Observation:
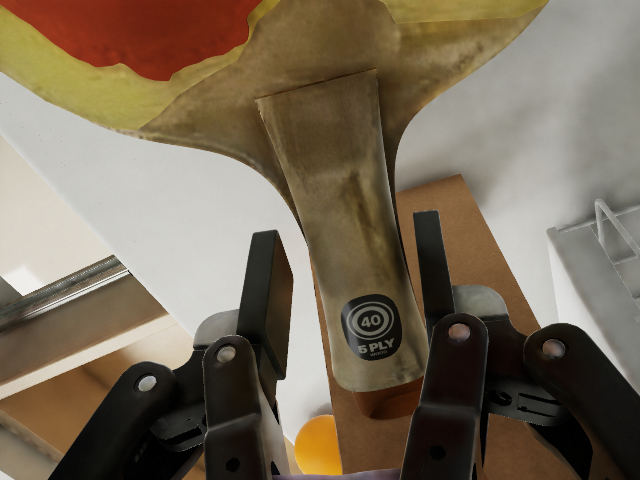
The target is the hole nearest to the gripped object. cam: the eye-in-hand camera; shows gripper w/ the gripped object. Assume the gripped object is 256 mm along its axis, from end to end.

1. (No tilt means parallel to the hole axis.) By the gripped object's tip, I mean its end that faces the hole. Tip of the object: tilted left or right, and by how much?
Left by 5.0°
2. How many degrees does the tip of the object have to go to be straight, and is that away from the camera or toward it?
1.7°, away from the camera
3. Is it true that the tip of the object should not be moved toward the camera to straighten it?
Yes
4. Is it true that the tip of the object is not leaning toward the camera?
No
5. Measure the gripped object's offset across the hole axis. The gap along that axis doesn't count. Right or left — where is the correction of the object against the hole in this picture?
Right
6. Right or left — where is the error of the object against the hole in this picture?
Left
